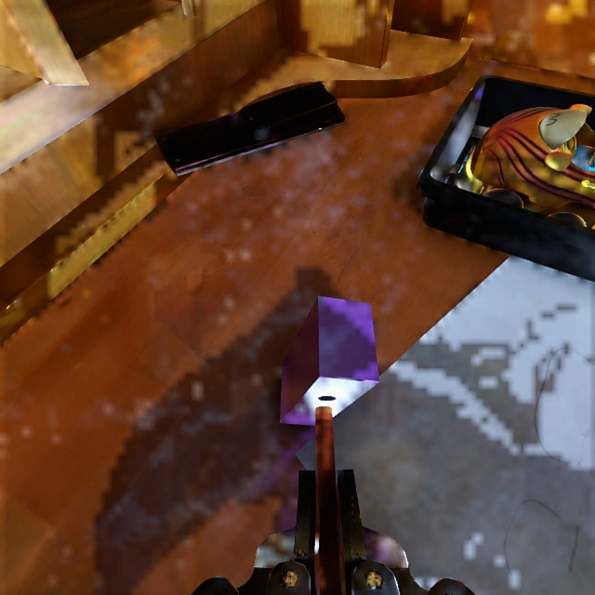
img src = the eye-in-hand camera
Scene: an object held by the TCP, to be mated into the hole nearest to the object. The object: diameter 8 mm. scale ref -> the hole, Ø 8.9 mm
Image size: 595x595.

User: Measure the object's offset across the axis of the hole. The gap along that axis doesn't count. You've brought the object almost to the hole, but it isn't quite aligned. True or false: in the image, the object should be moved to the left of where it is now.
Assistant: False
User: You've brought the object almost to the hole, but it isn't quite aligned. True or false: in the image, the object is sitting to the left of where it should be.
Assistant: True
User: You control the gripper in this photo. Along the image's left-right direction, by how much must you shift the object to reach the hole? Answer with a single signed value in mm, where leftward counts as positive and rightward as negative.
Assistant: -1.7 mm
